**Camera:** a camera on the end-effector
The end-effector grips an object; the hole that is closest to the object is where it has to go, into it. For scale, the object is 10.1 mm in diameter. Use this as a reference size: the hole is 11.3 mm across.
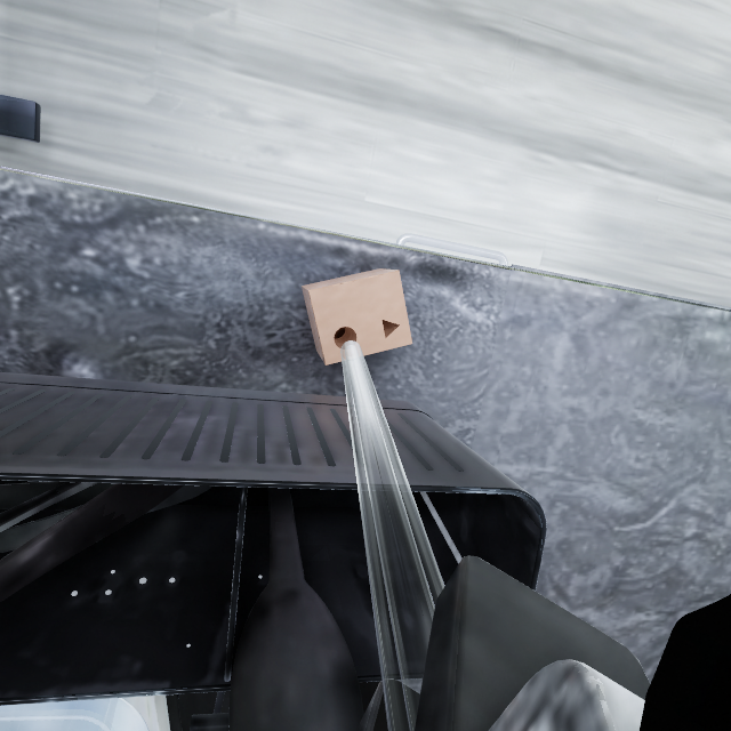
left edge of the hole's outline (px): x=334, y=338
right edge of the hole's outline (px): x=356, y=337
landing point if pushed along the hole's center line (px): x=349, y=349
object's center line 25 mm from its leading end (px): x=353, y=361
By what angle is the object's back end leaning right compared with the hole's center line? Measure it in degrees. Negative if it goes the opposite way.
-8
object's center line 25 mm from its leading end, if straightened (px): x=361, y=361
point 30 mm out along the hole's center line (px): x=357, y=348
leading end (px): x=350, y=350
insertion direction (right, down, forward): [-0.21, -0.21, 0.96]
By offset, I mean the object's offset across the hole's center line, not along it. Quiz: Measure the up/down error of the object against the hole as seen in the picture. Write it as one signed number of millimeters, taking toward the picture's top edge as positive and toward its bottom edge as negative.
-5.9 mm
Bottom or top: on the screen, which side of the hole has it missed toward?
bottom
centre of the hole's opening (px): x=345, y=338
